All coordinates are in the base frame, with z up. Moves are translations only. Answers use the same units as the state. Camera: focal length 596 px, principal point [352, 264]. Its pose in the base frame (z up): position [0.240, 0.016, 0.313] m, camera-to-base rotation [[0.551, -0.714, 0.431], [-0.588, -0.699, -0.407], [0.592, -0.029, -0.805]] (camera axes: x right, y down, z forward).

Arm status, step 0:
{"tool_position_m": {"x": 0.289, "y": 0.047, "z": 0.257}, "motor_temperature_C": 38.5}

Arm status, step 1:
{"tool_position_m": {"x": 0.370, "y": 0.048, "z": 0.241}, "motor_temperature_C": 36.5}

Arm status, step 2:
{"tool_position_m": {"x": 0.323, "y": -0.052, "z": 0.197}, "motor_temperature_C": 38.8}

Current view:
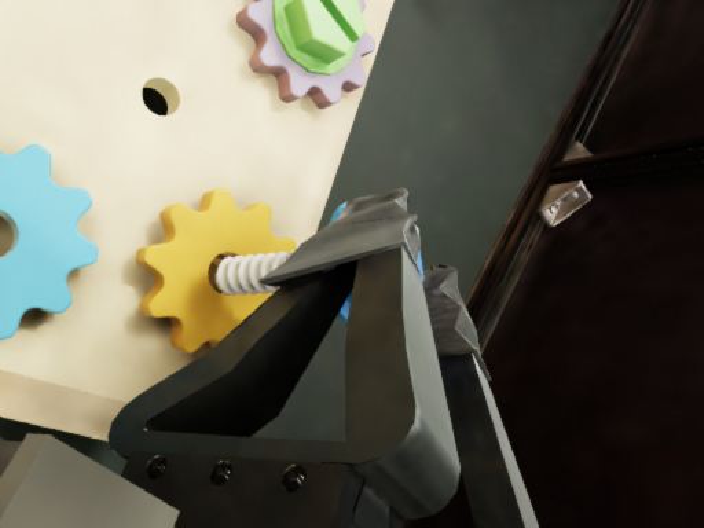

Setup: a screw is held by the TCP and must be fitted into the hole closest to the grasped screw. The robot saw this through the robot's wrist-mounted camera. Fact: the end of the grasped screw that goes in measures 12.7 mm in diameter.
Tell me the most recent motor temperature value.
38.8 C
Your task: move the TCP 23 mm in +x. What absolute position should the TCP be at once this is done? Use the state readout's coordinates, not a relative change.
{"x": 0.346, "y": -0.052, "z": 0.197}
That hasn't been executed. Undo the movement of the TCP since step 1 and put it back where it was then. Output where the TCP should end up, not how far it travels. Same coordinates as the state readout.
{"x": 0.370, "y": 0.048, "z": 0.241}
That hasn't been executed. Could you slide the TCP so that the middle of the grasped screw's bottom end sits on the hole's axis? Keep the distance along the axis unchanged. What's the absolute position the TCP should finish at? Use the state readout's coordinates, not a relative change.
{"x": 0.326, "y": -0.055, "z": 0.197}
